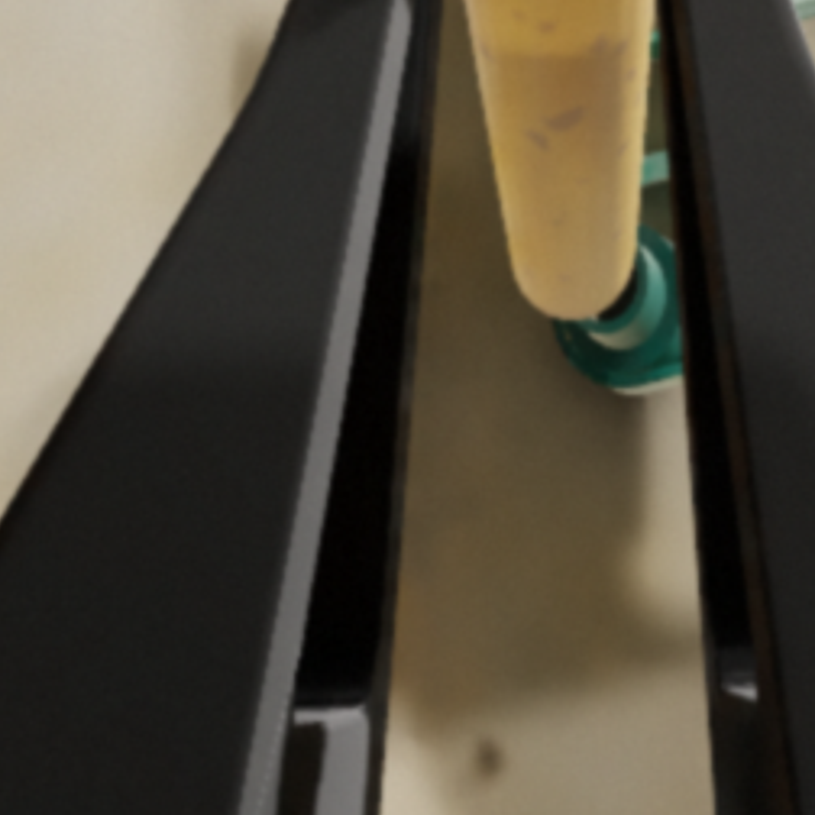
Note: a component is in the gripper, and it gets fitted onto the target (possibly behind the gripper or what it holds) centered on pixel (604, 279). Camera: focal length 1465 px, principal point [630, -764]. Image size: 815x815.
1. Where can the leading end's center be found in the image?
[573, 243]
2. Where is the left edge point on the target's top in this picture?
[559, 280]
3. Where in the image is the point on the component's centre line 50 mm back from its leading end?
[568, 152]
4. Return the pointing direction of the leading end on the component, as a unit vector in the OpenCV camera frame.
[-0.01, 0.72, 0.69]
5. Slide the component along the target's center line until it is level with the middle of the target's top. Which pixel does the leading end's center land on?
[607, 274]
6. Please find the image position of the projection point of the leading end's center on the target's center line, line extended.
[569, 249]
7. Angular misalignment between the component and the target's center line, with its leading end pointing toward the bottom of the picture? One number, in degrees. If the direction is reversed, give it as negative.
5
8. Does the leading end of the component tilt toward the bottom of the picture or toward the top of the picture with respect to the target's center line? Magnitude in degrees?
Down, 5 deg
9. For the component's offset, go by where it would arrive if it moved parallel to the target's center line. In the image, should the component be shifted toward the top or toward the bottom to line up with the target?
Toward the bottom
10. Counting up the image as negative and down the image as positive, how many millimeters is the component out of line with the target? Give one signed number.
-0.7 mm
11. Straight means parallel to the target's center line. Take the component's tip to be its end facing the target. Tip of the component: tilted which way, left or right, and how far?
9° to the left
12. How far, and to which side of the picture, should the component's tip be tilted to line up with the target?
9° to the right
